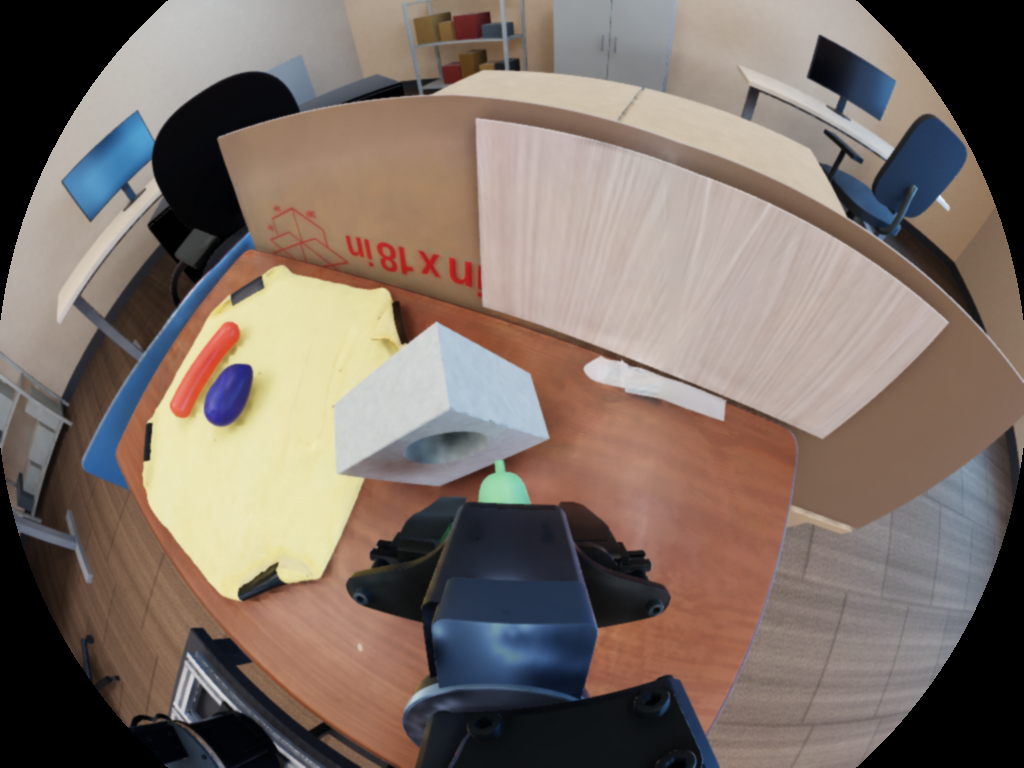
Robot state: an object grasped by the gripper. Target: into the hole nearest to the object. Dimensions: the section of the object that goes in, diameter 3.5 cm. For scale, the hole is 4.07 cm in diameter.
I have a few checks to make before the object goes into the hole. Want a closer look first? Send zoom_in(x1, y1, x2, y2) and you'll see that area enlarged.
zoom_in(270, 240, 600, 570)
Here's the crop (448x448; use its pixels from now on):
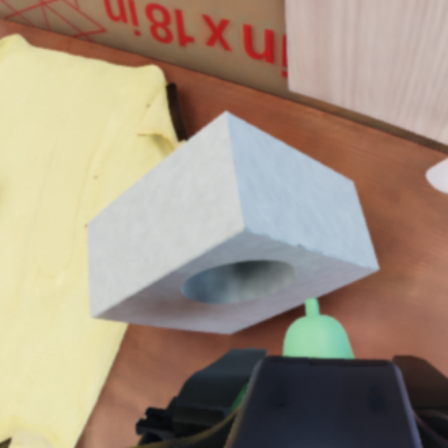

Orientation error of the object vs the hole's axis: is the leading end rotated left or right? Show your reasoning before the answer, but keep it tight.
Leading end at (311, 299)
10 mm back along its center line: (314, 327)
If it were straight, that would be at (317, 327)
The difference has a component of 3.7 px left
At about 3.03 px/mm, that's 3.7 / 3.03 = 1.2 mm
Its rear end leans asin(1.2 / 10) = 7° that way, so its leading end points right
Final answer: right

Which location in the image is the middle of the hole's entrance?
(239, 284)

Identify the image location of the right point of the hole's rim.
(298, 272)

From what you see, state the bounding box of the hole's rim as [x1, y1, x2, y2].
[181, 260, 297, 303]

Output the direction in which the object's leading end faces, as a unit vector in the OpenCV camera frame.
[-0.11, -0.86, 0.50]

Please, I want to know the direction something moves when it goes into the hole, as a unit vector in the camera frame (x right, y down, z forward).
[-0.23, -0.85, 0.46]

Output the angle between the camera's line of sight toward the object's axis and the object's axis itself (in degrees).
72°

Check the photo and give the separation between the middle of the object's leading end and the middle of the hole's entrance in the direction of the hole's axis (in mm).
10.3 mm

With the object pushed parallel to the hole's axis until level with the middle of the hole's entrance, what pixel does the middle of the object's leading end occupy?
(304, 271)

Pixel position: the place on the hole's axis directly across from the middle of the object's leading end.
(245, 312)
